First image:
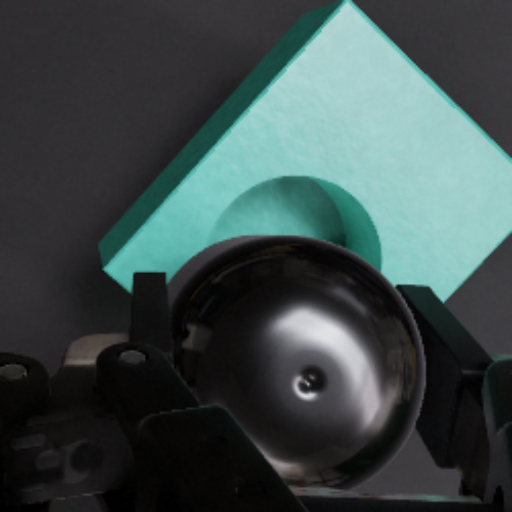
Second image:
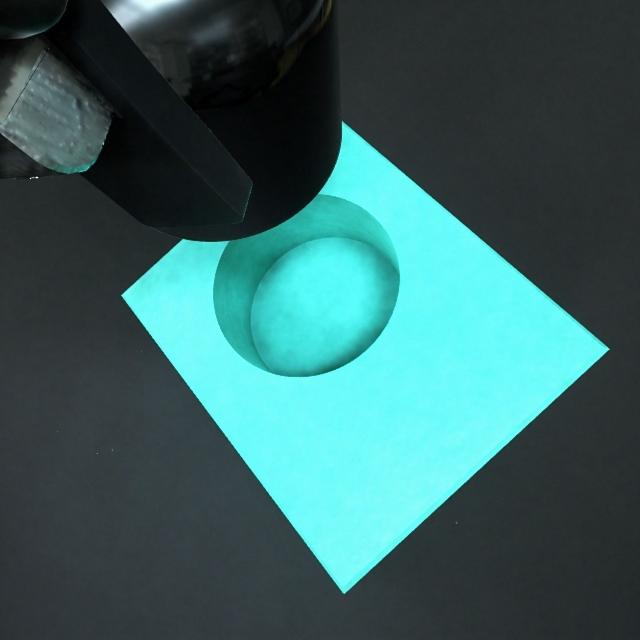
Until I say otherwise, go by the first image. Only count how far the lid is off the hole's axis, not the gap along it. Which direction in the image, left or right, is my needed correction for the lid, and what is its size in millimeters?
Right, 19.7 mm
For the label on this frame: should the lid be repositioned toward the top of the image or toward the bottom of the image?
Top
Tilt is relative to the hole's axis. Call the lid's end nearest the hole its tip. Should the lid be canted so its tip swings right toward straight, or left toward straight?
Left
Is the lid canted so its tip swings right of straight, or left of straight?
Right
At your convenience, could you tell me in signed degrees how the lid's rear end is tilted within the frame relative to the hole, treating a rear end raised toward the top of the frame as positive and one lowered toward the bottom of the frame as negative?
+10.2°
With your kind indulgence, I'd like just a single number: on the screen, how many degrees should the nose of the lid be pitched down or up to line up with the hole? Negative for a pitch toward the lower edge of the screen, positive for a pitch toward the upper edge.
+10.2°
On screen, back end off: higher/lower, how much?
Higher, 10.2°
